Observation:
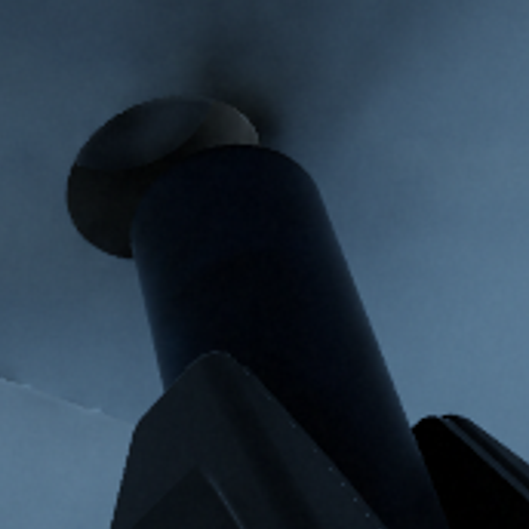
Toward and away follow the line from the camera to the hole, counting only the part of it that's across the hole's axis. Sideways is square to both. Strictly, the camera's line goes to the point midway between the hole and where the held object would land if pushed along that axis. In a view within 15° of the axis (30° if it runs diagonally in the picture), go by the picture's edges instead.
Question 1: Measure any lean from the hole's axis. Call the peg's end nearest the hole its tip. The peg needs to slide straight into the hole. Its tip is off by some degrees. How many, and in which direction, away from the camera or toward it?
7.6 degrees, away from the camera.
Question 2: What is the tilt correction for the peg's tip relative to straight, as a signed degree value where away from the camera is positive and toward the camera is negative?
-7.6°
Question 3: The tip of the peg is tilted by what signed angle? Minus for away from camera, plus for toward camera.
-7.6°
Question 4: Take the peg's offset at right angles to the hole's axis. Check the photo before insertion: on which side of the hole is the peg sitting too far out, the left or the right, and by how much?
The right, 3 mm
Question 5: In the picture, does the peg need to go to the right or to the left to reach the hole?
It needs to go to the left.
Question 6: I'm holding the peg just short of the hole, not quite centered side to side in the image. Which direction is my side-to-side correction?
Leftward.
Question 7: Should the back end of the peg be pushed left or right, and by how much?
Right, 5.0°
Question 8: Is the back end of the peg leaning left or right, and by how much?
Left, 5.0°
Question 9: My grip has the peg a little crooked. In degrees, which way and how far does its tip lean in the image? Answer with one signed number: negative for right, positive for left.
-5.0°
